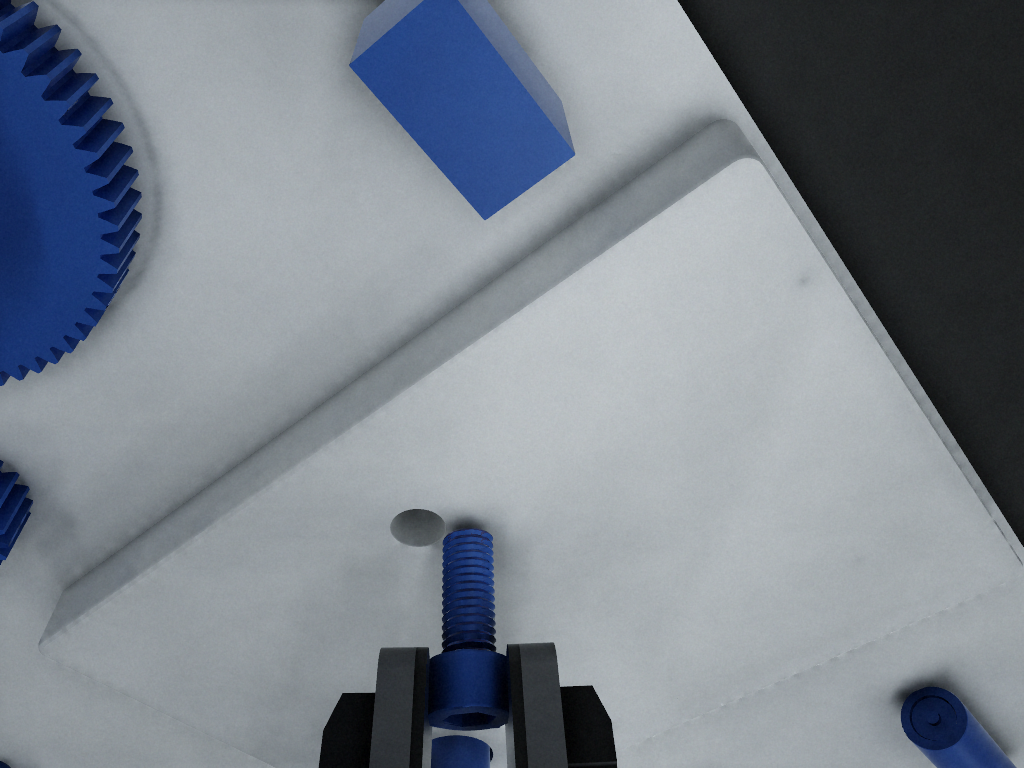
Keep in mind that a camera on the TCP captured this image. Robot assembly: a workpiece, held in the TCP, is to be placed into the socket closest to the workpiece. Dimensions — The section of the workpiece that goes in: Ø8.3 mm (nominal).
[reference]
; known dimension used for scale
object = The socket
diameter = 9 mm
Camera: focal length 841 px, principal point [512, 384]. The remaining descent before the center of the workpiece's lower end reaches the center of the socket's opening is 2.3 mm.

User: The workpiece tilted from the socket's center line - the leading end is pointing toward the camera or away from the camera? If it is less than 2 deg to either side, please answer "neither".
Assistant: Toward

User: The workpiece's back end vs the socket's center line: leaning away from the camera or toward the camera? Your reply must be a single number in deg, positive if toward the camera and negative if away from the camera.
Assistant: -16
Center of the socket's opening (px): [418, 528]
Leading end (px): [467, 537]
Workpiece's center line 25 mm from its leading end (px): [467, 693]
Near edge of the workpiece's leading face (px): [468, 526]
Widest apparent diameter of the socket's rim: 55 px
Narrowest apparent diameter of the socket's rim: 37 px
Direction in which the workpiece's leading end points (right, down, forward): [-0.03, -0.80, 0.59]
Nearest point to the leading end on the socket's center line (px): [417, 539]
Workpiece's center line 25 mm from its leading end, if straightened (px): [468, 672]
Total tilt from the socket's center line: 16 deg
